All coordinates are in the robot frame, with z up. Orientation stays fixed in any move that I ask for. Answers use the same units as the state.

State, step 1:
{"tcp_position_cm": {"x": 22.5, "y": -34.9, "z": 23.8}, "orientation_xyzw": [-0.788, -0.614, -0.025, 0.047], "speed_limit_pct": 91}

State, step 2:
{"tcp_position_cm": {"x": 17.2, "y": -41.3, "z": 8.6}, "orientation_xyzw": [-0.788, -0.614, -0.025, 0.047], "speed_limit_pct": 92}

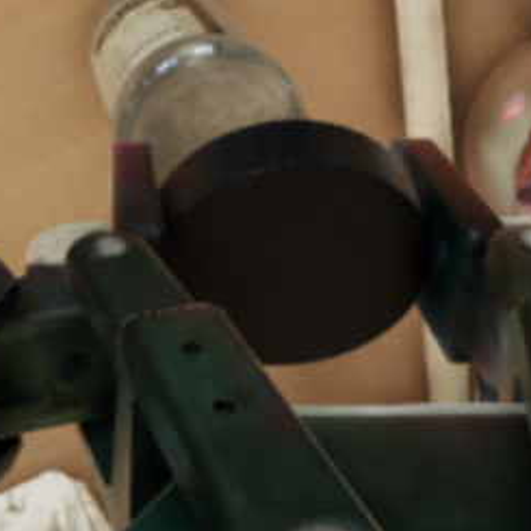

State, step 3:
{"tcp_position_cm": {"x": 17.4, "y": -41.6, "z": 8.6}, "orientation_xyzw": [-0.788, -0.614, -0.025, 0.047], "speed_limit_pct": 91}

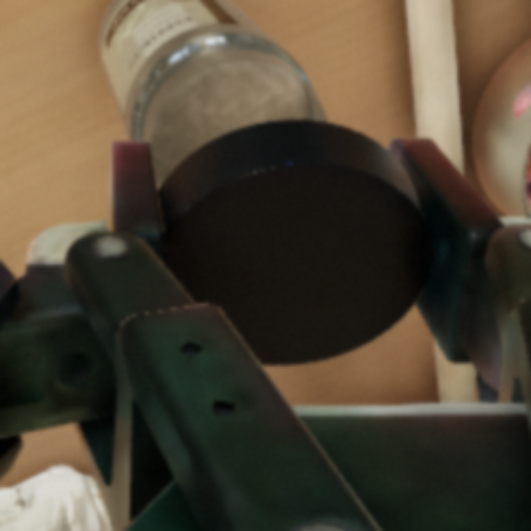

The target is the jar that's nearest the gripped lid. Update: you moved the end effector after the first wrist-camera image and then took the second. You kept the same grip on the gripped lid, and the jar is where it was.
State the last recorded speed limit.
91%
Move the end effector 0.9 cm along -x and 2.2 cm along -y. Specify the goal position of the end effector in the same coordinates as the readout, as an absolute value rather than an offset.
{"x": 16.5, "y": -43.8, "z": 8.6}
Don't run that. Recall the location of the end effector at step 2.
{"x": 17.2, "y": -41.3, "z": 8.6}
